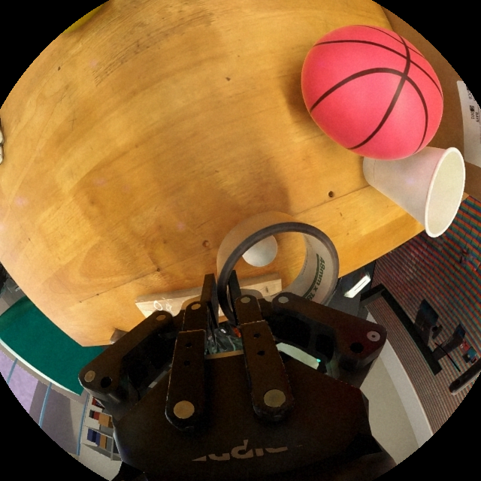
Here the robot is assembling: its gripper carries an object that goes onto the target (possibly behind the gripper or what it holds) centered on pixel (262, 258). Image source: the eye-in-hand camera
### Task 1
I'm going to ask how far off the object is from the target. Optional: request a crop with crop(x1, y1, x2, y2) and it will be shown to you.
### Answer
crop(190, 180, 340, 330)
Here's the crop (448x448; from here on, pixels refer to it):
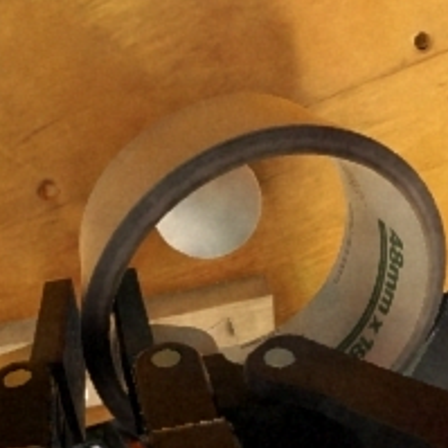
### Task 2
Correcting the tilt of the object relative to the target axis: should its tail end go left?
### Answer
yes
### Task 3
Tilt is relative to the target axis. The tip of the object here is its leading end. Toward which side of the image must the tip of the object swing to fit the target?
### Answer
Right
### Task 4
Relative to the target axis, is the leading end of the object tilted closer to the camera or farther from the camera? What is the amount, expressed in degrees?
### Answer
farther, 12.7°
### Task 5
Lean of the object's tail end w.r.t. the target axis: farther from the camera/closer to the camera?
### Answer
closer
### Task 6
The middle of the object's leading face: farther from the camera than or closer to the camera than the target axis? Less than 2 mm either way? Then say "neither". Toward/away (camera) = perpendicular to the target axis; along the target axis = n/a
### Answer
closer
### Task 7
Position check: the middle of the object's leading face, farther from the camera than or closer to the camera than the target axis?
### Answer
closer
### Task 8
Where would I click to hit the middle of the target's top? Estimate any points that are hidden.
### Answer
[217, 234]
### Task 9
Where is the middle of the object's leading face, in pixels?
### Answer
[231, 242]
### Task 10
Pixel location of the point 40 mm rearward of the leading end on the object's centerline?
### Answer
[275, 305]
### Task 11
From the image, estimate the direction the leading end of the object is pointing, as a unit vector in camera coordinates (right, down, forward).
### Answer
[-0.14, -0.29, 0.95]
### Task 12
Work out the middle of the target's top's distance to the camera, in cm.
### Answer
18.8 cm
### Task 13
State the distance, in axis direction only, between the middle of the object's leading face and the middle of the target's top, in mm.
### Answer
13.9 mm
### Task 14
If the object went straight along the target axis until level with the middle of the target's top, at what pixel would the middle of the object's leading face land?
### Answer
[222, 216]
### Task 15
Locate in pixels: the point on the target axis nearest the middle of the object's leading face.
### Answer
[225, 261]
